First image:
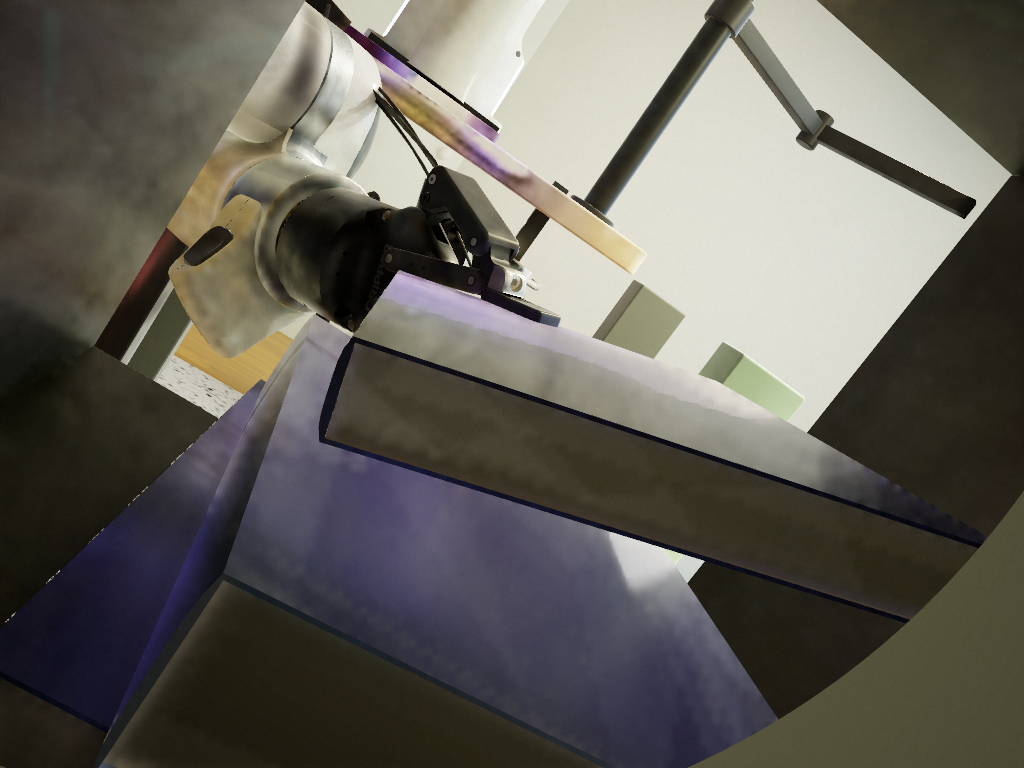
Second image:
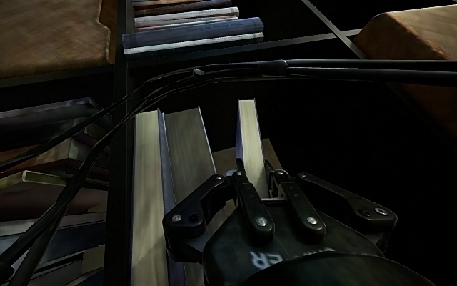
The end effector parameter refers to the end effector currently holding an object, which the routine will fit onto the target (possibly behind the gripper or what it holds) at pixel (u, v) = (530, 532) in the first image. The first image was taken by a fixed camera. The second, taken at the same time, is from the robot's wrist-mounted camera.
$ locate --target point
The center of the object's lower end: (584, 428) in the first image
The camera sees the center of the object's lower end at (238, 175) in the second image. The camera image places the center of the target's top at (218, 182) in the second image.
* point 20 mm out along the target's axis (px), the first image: (563, 489)
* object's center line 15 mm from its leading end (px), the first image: (598, 390)
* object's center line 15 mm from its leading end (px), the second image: (246, 175)
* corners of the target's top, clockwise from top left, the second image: (198, 104), (243, 276), (229, 226), (210, 153)
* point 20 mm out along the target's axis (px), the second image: (227, 179)
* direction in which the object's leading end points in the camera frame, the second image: [-1.00, 0.03, 0.02]
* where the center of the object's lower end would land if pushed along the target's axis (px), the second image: (218, 181)
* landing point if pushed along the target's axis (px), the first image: (522, 512)

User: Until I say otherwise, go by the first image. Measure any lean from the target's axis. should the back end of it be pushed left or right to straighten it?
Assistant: right

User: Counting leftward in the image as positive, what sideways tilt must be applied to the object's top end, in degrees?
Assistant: -16°

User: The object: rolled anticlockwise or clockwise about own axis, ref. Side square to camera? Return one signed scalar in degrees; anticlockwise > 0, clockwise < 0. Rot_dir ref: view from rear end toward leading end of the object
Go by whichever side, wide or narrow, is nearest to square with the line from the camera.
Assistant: 14

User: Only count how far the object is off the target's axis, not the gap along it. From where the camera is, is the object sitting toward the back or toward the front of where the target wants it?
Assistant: back

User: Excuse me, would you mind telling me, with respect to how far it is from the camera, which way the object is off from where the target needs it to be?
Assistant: Too far from the camera

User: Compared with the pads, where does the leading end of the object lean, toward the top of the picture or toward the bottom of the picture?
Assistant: down

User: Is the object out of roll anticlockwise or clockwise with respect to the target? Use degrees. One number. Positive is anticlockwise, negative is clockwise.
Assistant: -6

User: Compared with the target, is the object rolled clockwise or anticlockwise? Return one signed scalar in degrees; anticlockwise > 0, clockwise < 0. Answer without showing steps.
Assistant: -6

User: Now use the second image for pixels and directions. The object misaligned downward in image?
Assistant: No
